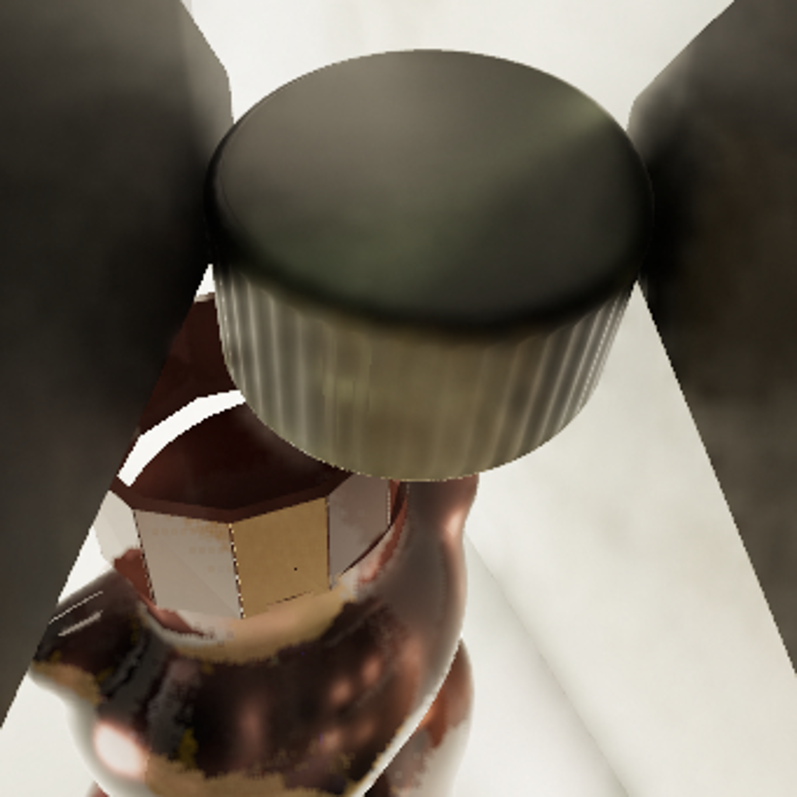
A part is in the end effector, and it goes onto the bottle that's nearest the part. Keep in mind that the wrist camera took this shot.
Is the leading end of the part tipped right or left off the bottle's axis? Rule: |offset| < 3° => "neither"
neither
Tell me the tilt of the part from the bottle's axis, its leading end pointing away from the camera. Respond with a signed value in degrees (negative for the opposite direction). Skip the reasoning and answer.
11
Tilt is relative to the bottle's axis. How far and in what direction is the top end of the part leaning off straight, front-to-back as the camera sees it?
11° toward the camera
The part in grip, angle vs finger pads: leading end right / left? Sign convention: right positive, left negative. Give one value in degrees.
0
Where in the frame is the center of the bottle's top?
(243, 386)
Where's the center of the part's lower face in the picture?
(422, 309)
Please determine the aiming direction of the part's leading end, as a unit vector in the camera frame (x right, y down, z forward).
[-0.11, 0.67, 0.73]
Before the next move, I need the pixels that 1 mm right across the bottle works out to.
9.9
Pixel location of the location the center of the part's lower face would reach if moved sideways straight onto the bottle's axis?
(234, 307)
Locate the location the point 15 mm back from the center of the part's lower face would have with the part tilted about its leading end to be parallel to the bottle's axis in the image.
(429, 181)
